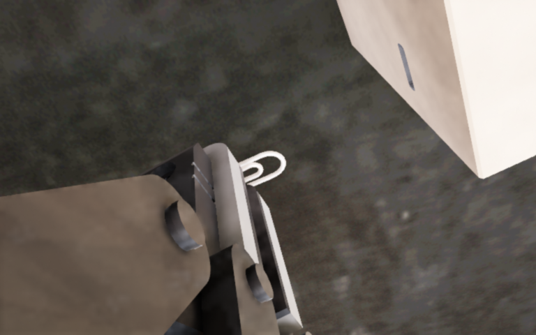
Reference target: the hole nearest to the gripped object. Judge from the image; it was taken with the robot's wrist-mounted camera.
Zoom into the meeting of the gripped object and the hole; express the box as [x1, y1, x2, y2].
[230, 0, 500, 270]
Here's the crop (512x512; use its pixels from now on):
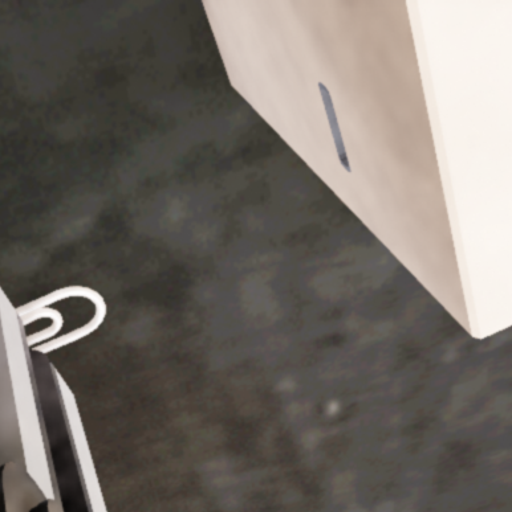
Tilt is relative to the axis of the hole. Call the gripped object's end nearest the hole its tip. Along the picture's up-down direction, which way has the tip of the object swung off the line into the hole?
Downward
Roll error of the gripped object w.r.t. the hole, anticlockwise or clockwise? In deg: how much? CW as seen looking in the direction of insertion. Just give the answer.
Clockwise, 9.5°
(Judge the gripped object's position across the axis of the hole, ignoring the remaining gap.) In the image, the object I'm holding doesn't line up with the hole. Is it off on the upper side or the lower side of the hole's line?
lower
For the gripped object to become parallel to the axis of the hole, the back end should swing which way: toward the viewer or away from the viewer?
Toward
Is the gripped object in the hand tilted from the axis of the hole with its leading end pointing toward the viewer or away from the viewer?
Toward
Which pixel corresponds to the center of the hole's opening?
x=334, y=128
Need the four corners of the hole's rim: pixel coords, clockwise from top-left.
x=319, y=85, x=329, y=94, x=350, y=170, x=339, y=160
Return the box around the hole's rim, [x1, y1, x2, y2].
[319, 85, 350, 170]
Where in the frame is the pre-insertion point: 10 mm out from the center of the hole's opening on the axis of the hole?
x=253, y=168
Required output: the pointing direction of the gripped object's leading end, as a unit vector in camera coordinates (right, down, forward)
[0.90, -0.40, -0.16]
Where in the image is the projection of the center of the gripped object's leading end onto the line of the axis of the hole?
x=80, y=253
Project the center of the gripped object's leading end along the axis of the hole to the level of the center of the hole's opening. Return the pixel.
x=358, y=176
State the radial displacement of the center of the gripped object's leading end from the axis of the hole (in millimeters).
6.1 mm
